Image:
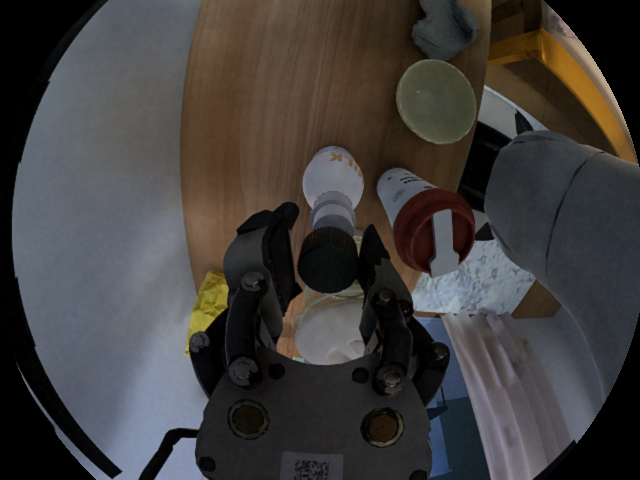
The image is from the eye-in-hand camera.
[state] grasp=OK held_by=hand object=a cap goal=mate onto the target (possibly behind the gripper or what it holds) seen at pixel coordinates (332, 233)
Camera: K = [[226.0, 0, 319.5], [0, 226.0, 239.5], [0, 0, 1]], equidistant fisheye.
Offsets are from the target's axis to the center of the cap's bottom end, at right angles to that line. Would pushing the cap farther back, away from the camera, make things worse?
Yes
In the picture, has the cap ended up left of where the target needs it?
Yes
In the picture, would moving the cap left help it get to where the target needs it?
No
